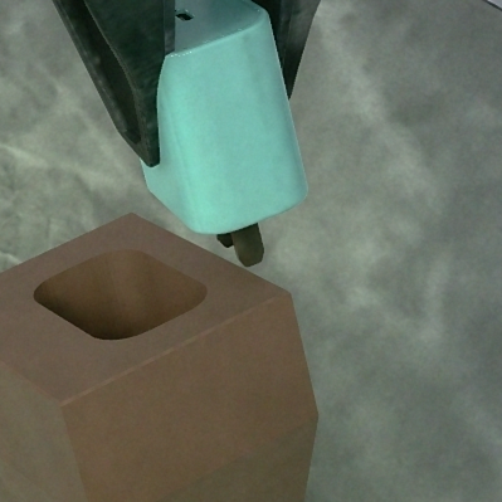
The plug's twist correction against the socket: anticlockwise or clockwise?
The twist correction is anticlockwise.
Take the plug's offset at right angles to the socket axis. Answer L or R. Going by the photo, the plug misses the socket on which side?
R
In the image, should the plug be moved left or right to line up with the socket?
Left
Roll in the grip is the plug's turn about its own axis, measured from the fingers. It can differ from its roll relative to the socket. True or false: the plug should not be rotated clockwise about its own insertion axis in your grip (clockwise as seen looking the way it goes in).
True
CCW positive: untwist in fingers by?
+11°
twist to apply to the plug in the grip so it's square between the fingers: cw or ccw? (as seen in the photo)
ccw
